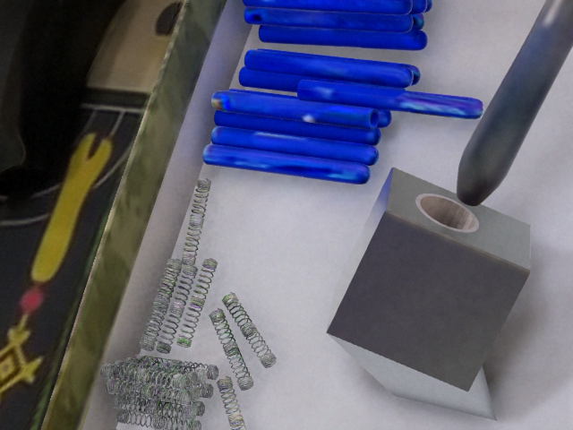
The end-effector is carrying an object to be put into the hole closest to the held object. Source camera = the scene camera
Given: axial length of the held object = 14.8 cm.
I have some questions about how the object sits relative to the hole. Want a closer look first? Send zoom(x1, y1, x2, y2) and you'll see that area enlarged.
zoom(303, 20, 573, 290)
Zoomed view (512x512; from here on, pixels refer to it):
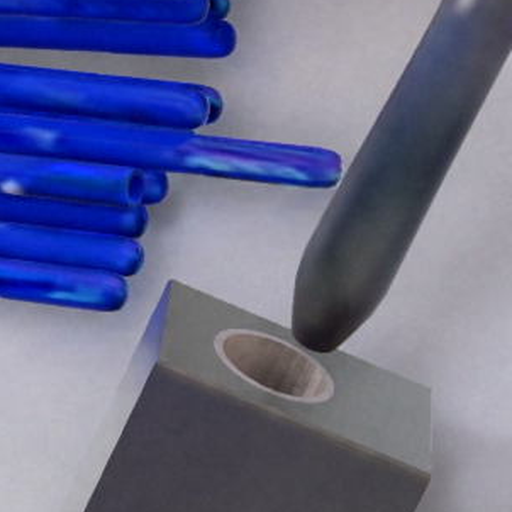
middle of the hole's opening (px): (274, 365)
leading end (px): (310, 343)
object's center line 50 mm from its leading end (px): (465, 37)
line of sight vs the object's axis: 66°
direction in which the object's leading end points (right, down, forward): [-0.38, 0.81, 0.45]
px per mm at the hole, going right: 7.2
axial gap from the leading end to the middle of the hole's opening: 3.5 mm
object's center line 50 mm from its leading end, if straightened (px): (464, 33)
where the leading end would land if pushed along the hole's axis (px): (300, 364)
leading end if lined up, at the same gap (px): (285, 344)
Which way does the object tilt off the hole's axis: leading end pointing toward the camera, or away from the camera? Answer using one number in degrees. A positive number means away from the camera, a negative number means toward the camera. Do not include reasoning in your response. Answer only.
2
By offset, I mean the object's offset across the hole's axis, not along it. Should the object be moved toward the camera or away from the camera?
toward the camera
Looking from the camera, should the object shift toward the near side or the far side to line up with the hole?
Near side
